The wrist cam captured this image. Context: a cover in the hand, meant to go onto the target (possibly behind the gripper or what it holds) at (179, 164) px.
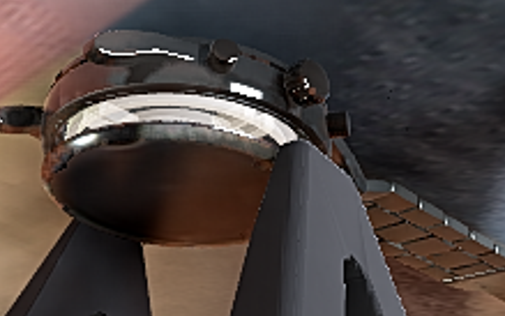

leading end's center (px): (177, 185)
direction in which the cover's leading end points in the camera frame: [0.08, -0.85, 0.52]
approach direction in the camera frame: [0.09, -0.85, 0.52]
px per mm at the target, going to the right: 6.5
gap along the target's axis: 0.0055 m
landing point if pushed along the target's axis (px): (180, 152)
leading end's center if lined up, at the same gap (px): (176, 197)

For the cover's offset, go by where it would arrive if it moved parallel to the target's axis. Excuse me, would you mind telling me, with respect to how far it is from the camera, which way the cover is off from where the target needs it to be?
Too near the camera

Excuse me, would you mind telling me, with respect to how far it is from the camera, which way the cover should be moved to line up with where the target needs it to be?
Farther from the camera
